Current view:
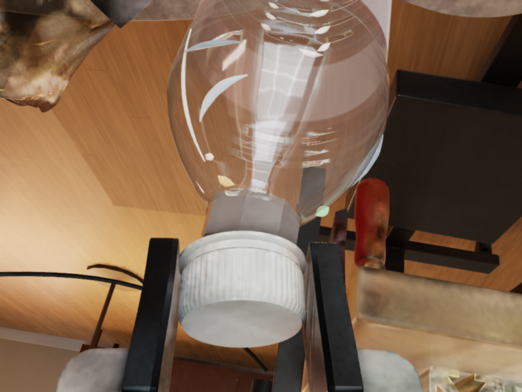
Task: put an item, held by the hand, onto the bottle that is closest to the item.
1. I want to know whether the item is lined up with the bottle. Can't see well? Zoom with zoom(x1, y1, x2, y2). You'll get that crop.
zoom(180, 170, 370, 360)
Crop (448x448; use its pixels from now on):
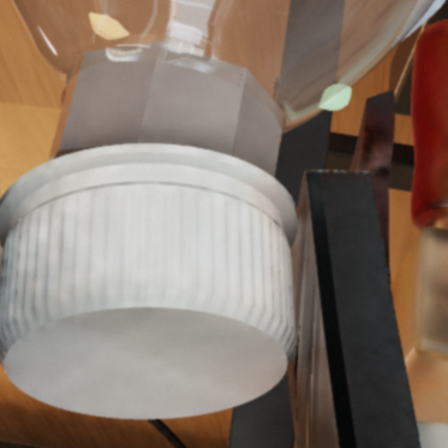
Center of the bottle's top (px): (153, 197)
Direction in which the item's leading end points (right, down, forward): [-0.02, -0.80, 0.59]
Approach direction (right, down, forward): [0.18, -0.85, 0.50]
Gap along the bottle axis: 0.4 cm
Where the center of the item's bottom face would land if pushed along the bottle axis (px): (154, 186)
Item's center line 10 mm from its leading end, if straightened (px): (127, 315)
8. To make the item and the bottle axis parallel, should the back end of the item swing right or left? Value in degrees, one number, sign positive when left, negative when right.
10.3
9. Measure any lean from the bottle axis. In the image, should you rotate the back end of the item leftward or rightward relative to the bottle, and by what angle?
Leftward, 10.3°
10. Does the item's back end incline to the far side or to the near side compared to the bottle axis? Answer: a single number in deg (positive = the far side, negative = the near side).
-7.0
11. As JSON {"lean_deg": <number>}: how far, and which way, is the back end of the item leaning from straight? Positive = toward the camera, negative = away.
{"lean_deg": 7.0}
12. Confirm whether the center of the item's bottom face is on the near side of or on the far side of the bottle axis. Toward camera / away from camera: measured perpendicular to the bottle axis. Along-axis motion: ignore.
Near side
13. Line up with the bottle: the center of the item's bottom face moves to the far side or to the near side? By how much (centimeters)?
Far side, 0.3 cm
